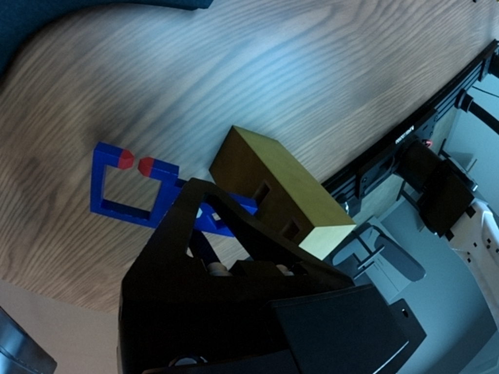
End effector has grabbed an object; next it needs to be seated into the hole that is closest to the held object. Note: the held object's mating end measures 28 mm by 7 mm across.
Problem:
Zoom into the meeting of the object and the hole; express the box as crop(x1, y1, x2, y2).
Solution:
crop(60, 90, 330, 360)
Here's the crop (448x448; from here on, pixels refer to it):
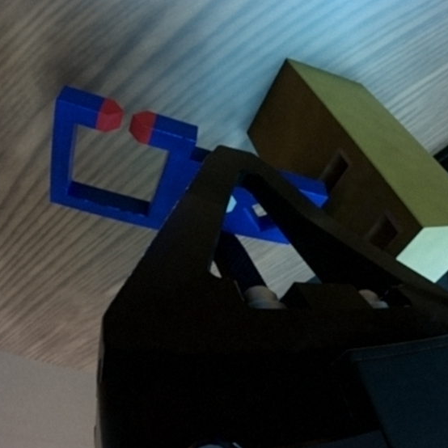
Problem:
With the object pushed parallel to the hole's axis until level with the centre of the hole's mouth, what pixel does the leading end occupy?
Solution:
(321, 215)
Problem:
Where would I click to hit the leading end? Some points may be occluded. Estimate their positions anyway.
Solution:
(305, 215)
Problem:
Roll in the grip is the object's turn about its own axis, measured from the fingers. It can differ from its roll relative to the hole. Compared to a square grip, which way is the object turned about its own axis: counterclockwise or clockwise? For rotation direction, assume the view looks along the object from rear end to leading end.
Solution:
Clockwise
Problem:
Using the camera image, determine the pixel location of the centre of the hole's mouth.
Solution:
(322, 188)
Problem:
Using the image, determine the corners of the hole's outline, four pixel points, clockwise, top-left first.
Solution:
(337, 150), (349, 165), (308, 223), (299, 207)
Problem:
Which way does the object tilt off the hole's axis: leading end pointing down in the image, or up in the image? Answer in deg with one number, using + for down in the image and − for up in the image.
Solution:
10
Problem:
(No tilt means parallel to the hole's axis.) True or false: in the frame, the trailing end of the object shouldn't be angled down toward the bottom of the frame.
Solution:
False
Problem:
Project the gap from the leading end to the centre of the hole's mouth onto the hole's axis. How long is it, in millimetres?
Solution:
7.1 mm
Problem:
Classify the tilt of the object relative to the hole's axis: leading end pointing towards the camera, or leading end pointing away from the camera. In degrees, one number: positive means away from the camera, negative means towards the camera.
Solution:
-11
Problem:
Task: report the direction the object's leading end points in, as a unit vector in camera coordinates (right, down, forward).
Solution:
[0.85, 0.26, 0.45]
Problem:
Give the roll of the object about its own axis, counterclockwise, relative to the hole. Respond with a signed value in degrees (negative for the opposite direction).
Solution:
-6
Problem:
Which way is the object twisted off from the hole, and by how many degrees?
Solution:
Clockwise, 6°
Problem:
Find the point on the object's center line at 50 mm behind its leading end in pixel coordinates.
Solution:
(164, 180)
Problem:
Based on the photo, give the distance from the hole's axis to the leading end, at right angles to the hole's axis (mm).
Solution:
10.1 mm
